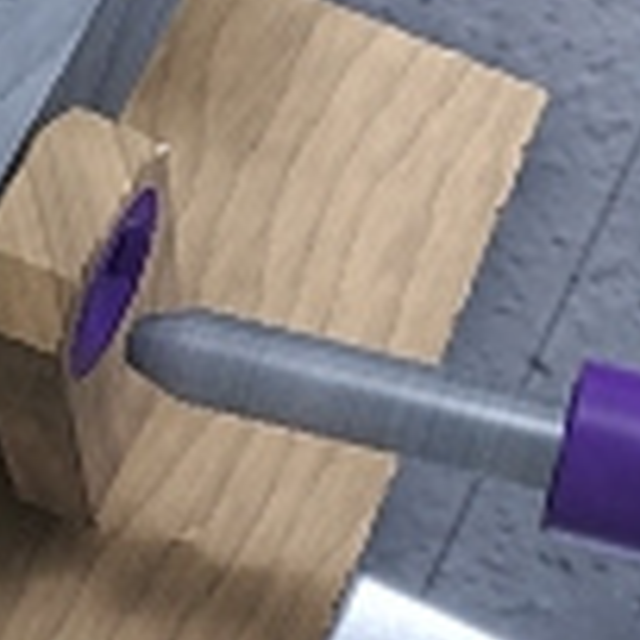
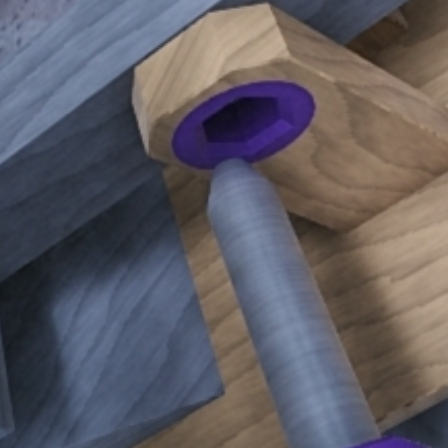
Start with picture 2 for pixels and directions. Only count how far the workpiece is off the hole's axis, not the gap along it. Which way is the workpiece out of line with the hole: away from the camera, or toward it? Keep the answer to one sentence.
It is out of line away from the camera.

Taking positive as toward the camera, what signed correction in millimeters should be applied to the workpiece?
+2.2 mm

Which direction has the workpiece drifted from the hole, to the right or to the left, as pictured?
It has drifted to the left.

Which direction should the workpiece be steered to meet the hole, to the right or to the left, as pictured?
It should be steered to the right.

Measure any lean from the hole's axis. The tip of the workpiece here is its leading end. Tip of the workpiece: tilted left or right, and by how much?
Left by 2°

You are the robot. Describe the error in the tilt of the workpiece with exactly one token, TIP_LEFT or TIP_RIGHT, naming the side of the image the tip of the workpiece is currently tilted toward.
TIP_LEFT

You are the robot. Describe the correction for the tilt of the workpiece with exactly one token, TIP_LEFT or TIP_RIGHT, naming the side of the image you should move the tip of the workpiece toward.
TIP_RIGHT

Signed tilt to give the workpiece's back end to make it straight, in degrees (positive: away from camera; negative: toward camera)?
+9°

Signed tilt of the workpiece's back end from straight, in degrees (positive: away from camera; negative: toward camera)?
-9°
